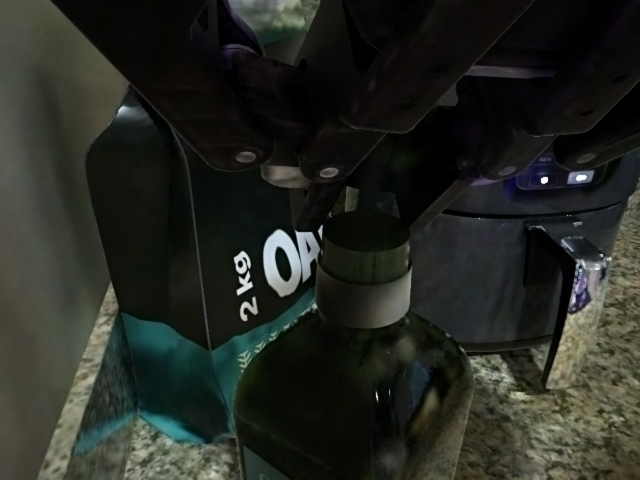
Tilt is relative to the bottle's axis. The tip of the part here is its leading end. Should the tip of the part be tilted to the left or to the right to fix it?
The tip should be tilted to the right.
